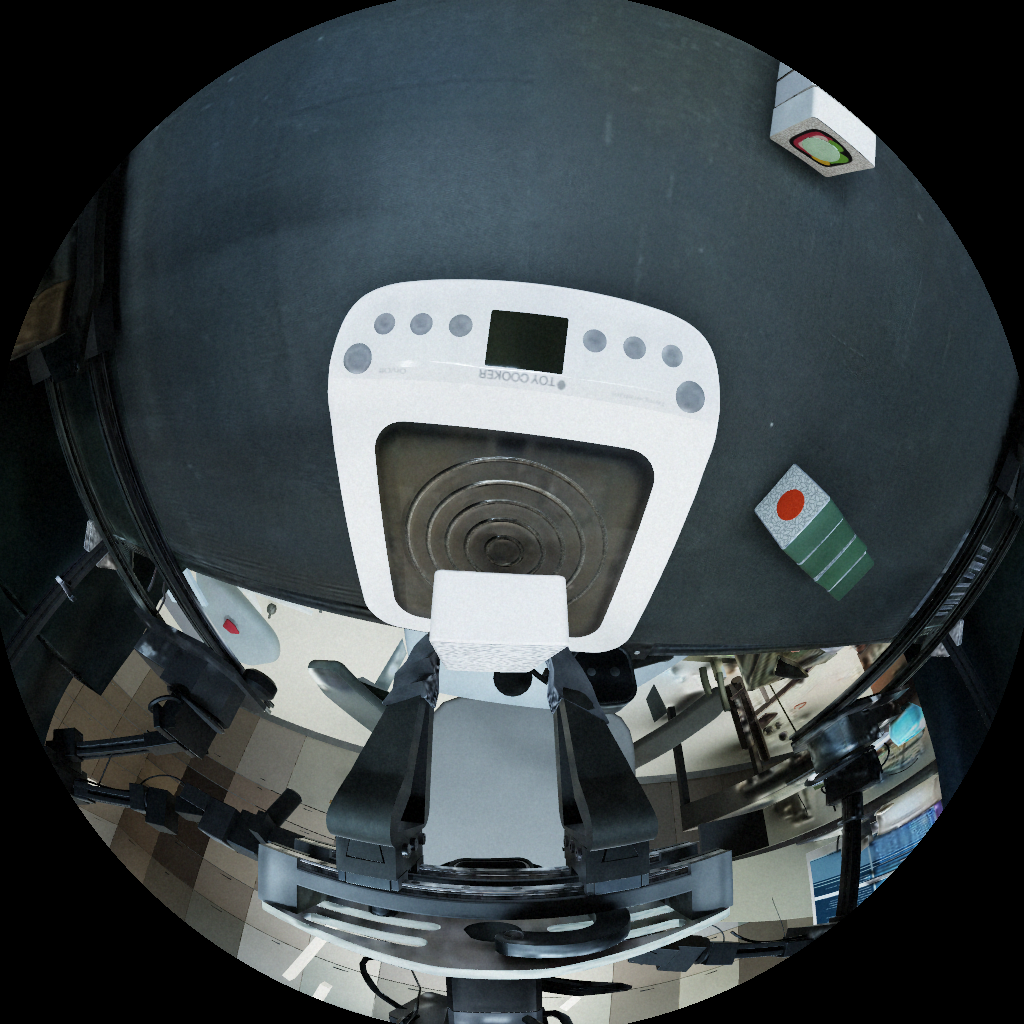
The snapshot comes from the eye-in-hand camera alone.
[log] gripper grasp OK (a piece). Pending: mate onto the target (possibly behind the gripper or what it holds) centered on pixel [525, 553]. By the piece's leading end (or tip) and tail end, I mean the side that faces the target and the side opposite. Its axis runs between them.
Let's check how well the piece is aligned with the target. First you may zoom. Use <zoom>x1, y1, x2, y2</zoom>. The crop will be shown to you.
<zoom>190, 280, 800, 890</zoom>
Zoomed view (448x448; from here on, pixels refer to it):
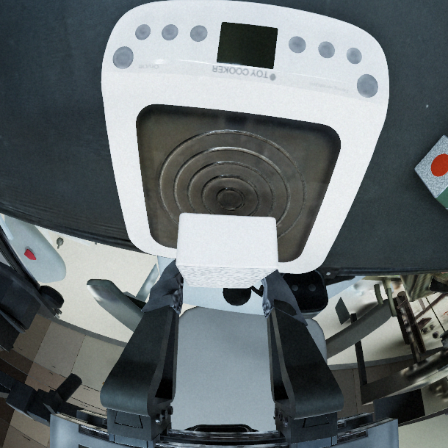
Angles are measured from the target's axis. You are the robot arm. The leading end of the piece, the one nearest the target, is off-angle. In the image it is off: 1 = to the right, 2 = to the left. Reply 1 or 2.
2
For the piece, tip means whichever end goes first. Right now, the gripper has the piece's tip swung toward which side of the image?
Left
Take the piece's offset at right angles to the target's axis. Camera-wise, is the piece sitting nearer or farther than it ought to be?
nearer
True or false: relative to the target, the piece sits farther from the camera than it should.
False
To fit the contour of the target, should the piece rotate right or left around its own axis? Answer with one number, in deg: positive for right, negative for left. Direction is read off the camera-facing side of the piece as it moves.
-2
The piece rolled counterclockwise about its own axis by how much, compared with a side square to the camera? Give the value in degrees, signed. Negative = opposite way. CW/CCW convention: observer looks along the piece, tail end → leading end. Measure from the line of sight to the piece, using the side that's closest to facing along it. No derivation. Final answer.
-4
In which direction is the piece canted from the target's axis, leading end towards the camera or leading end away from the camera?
towards
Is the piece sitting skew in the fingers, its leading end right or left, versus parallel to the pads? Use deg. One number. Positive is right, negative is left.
0
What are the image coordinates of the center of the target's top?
(246, 201)
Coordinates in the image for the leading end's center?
(222, 238)
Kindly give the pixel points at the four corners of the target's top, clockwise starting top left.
(131, 73), (389, 108), (316, 276), (153, 256)
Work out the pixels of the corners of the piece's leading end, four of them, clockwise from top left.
(179, 209), (277, 213), (248, 255), (189, 253)
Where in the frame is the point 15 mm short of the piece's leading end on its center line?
(222, 268)
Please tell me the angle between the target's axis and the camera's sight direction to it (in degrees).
40
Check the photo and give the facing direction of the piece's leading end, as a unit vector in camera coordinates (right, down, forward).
[0.00, -0.86, 0.52]
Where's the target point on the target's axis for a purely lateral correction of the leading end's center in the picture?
(242, 245)
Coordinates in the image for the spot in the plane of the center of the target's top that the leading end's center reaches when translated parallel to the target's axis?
(229, 195)
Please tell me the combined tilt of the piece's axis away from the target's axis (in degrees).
26
